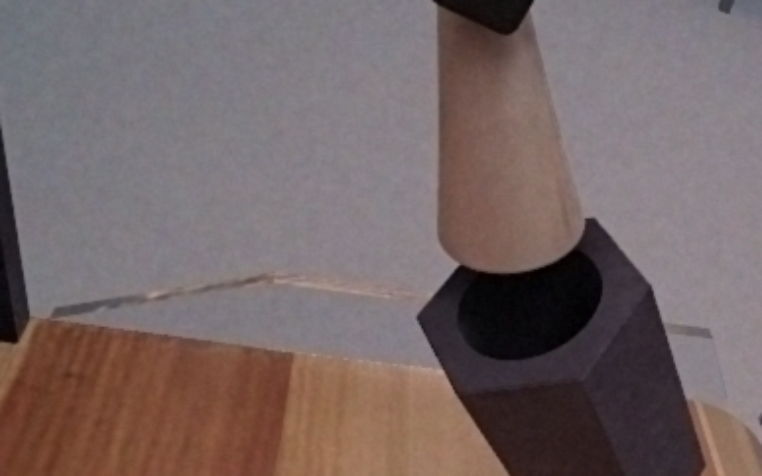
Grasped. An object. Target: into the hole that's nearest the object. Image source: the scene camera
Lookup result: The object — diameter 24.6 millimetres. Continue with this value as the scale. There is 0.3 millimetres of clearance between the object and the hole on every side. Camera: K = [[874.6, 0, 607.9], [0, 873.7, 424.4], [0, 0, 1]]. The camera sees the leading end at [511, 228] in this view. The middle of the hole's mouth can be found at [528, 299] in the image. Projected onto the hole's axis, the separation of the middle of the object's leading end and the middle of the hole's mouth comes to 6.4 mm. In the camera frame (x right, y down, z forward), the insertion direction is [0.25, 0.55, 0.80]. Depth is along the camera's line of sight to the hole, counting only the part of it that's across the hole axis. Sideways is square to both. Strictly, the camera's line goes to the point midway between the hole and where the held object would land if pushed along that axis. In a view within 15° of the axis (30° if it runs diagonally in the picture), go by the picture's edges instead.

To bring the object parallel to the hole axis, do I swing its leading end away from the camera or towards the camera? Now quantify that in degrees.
Away, 1°
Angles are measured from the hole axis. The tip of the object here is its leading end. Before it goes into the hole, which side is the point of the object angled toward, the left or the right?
It's angled toward the left.
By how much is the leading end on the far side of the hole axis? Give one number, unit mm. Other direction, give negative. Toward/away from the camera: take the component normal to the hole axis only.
10.5
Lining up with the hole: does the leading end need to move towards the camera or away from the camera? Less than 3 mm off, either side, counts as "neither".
Towards
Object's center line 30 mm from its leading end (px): [489, 54]
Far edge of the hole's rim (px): [507, 254]
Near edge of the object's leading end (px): [533, 272]
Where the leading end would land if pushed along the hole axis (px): [524, 255]
